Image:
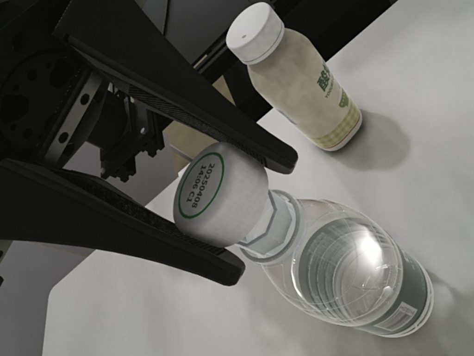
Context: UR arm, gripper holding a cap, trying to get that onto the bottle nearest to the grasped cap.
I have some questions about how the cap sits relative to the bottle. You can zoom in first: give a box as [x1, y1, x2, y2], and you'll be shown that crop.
[180, 120, 400, 340]
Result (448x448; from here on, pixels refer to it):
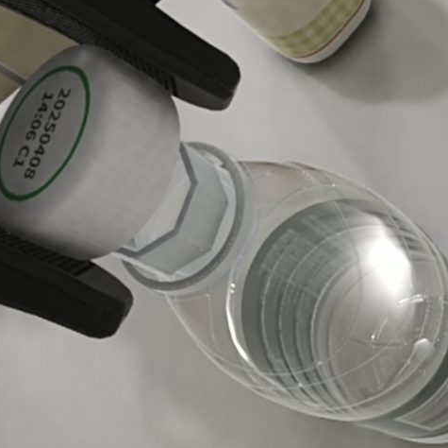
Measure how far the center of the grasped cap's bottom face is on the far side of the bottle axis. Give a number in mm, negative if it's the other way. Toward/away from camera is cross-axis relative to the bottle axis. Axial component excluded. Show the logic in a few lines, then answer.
Leading end at (109, 166), bottle at (138, 192)
Gap along the axis ≈ 19.4 mm
Pushed straight on, it lands at (177, 205)
Its miss has a component of 41.0 px towards the camera
Scale that way ≈ 4.07 px/mm
Offset = 41.0 / 4.07 = 10.1 mm
=> -10.1
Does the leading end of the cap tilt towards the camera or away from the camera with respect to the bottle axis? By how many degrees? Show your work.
Leading end at (109, 166)
10 mm back along its center line: (62, 142)
If it were straight, that would be at (68, 143)
The difference has a component of 6.3 px away from the camera
At about 4.2 px/mm, that's 6.3 / 4.2 = 1.5 mm
Its rear end leans asin(1.5 / 10) = 9° that way, so its leading end points towards the camera
=> Towards, 9°
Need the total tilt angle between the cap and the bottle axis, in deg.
9°
